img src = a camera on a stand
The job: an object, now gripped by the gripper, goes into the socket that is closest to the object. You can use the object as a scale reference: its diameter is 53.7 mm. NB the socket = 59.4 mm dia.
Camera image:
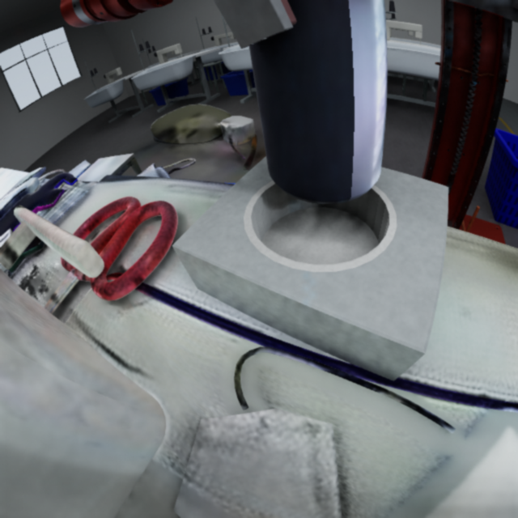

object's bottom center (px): (324, 169)
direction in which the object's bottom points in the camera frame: [0.18, 0.57, 0.80]
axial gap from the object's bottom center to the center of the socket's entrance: 5.3 mm
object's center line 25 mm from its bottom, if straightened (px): (322, 120)
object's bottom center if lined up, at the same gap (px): (320, 199)
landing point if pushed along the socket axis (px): (324, 178)
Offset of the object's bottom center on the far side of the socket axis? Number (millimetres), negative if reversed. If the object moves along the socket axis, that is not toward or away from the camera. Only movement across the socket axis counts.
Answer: 24.6
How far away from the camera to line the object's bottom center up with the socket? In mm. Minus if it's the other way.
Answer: -24.6
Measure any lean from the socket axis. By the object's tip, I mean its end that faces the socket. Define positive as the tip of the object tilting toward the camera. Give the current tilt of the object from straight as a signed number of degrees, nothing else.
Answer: -5
